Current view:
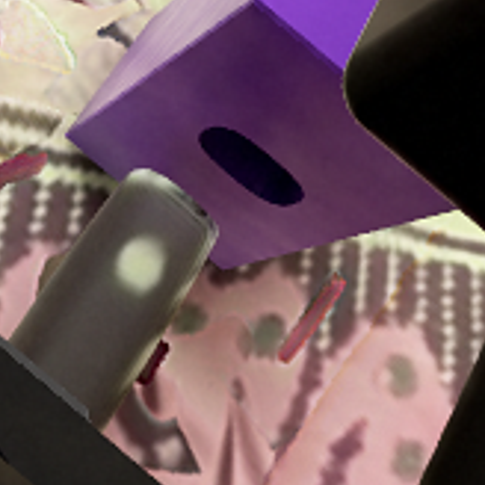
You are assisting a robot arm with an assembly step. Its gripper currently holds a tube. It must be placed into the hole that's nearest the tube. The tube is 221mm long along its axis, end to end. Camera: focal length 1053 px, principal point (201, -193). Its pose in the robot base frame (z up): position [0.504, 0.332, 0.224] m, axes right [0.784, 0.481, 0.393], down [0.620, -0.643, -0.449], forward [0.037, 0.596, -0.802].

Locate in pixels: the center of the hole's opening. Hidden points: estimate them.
(250, 166)

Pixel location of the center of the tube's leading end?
(175, 200)

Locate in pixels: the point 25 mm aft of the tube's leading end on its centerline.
(89, 331)

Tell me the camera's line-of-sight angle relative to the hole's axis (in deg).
67 degrees

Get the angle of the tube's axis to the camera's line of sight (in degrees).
71 degrees

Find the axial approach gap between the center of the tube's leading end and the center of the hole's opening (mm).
11.4 mm

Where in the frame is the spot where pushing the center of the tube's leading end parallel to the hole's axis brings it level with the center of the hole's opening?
(208, 147)

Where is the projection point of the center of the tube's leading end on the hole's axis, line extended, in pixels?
(217, 221)

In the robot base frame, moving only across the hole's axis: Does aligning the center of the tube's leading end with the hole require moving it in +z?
Yes

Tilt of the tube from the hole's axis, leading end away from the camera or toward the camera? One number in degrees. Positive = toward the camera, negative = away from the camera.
1

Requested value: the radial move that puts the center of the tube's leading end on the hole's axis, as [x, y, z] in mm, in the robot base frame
[6.8, -0.3, 5.0]

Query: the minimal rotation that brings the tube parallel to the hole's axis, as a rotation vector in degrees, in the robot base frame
[-1, 0, 0]

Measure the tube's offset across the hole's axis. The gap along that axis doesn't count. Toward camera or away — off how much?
3.2 mm away from the camera.

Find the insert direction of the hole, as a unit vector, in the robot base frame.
[0.05, 1.00, 0.00]

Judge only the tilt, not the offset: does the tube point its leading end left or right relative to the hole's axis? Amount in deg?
0 degrees

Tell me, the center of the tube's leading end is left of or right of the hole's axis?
Left
